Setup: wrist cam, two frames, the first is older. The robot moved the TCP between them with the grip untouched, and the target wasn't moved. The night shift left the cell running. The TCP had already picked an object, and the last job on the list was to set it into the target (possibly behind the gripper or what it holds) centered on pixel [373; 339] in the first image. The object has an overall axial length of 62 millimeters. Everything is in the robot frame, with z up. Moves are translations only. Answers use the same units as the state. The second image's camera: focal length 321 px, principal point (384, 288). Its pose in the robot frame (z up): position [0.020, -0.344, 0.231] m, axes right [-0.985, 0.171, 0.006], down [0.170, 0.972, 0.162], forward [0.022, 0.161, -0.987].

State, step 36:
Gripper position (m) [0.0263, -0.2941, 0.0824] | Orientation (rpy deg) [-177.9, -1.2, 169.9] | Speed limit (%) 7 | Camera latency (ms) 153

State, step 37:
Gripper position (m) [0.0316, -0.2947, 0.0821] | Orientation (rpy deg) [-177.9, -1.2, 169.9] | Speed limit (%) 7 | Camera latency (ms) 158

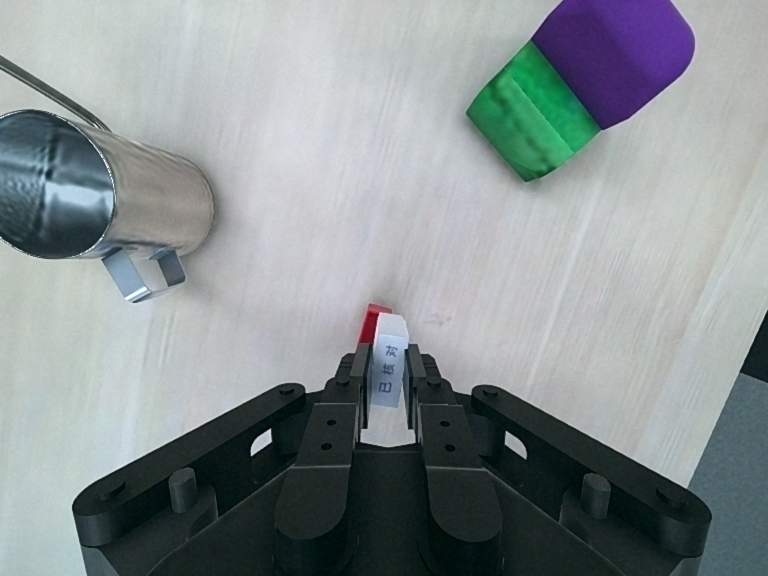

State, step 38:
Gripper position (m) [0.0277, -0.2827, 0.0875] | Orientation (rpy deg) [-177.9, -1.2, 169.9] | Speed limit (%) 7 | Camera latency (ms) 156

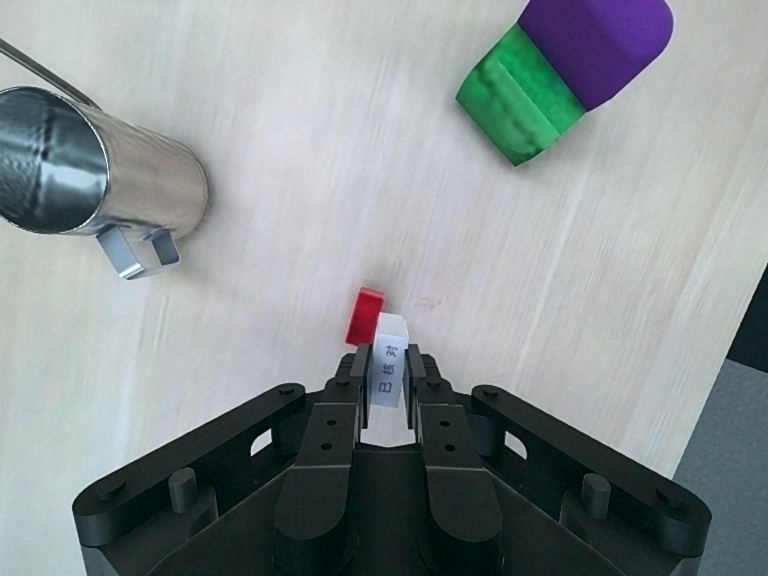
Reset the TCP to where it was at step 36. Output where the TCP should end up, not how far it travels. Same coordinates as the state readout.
[0.0263, -0.2941, 0.0824]

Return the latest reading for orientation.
[-177.9, -1.2, 169.9]
